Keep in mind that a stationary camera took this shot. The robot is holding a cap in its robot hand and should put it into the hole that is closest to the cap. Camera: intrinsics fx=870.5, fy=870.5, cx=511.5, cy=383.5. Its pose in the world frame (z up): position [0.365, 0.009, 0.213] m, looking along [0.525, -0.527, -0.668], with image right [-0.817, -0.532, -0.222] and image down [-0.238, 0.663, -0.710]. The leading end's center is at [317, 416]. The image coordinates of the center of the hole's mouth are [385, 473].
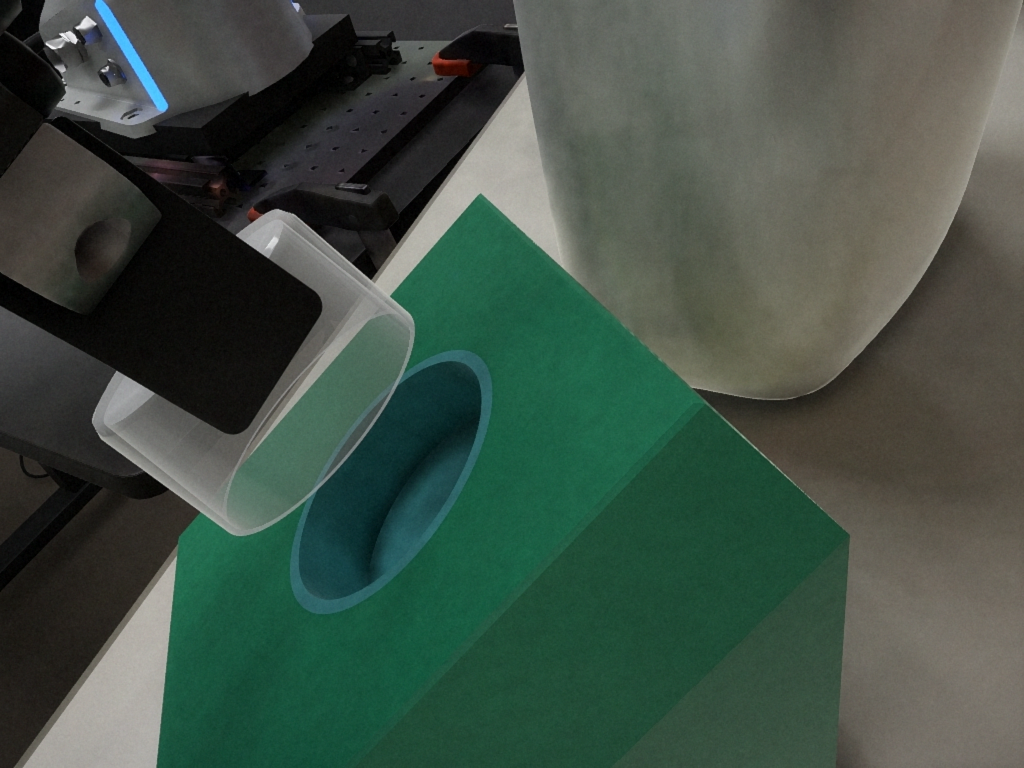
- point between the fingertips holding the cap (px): [247, 361]
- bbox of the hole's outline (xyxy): [298, 361, 481, 599]
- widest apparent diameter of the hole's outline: 277 px
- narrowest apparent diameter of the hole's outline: 116 px
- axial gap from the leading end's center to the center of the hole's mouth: 16.6 mm
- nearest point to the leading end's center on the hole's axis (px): [309, 424]
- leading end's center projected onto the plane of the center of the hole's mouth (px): [393, 466]
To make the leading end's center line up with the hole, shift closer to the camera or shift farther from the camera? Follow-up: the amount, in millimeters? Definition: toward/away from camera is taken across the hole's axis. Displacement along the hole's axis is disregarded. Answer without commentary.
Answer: farther, 1.0 mm
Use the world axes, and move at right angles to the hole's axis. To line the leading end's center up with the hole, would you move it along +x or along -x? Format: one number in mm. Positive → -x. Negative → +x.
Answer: -1.2
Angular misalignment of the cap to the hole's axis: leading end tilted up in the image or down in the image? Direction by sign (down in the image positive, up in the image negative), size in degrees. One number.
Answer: 4
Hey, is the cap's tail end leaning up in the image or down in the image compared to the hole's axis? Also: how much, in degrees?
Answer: up, 4°
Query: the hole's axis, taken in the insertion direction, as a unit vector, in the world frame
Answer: [-0.44, -0.26, -0.86]
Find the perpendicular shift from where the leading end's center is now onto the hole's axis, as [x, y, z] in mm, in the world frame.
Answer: [1.2, 1.2, -1.0]
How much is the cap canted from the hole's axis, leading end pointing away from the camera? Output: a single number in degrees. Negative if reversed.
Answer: -1
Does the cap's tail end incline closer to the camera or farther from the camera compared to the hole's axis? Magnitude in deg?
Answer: farther, 1°
